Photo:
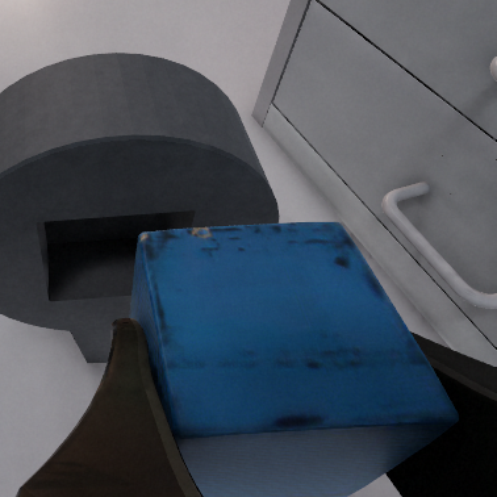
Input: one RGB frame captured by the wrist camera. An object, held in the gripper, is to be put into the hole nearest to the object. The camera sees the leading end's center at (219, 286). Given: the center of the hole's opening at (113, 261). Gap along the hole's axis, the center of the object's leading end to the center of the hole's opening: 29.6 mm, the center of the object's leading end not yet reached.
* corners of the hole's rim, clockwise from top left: (35, 222), (195, 210), (174, 292), (49, 301)
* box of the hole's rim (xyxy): [35, 210, 195, 301]
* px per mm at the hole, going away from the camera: 1.5
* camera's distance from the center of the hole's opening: 17.1 cm
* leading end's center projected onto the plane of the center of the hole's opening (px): (196, 207)

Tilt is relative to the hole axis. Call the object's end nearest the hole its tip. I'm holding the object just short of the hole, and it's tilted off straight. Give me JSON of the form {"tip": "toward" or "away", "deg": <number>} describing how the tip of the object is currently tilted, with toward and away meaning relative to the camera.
{"tip": "away", "deg": 6.0}

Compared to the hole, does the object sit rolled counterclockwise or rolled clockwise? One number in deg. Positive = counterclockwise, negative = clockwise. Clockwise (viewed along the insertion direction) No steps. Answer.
-0.8

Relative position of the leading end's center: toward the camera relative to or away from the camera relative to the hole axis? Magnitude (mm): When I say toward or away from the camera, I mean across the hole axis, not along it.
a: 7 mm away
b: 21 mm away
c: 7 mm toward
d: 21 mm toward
d

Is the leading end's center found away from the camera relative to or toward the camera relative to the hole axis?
toward

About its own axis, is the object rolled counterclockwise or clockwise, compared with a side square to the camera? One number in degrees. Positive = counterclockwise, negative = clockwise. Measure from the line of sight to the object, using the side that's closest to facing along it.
-21.3
